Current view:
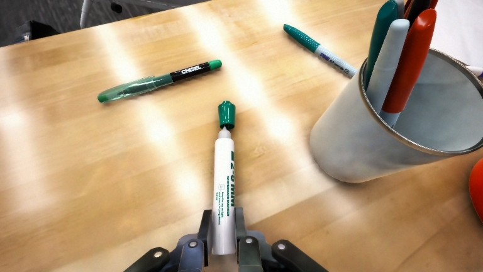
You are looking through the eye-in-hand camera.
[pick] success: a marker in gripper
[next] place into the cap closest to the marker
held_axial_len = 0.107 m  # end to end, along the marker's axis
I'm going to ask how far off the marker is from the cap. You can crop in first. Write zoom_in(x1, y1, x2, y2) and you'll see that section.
zoom_in(160, 90, 260, 190)
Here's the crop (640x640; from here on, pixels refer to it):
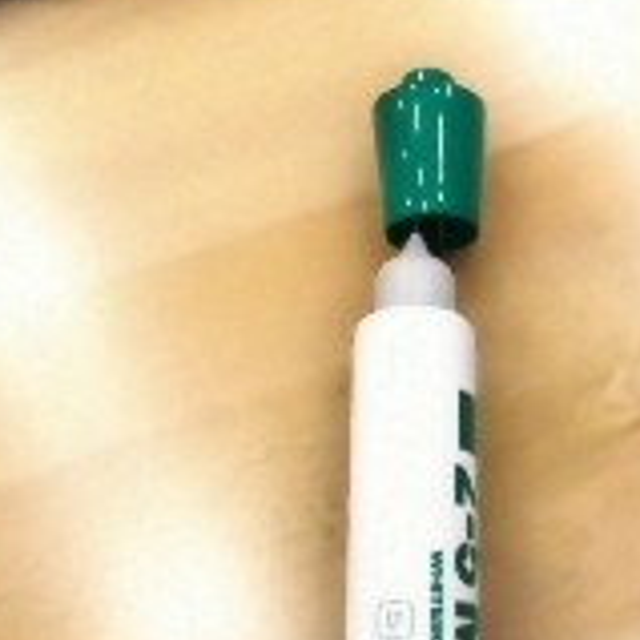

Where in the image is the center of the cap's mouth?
(432, 234)

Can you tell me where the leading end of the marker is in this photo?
(415, 233)

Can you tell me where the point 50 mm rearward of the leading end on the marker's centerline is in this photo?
(413, 564)

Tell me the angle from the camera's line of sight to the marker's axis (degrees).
64 degrees

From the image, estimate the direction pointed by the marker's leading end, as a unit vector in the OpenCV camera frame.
[-0.03, -0.92, 0.40]

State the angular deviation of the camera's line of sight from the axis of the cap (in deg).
65 degrees

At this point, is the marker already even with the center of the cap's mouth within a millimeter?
Yes

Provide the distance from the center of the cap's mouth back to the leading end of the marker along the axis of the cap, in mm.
0.6 mm

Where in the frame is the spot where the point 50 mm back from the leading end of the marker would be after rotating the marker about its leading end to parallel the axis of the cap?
(422, 565)

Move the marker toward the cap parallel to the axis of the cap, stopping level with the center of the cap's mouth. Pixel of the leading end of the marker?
(415, 230)

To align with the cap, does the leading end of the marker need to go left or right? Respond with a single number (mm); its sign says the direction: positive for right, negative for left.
+2.5

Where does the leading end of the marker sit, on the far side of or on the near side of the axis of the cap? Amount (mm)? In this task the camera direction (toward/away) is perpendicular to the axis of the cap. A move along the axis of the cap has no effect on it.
Near side, 1.6 mm

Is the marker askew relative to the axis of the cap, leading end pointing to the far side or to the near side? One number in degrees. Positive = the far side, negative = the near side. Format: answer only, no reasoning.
+1
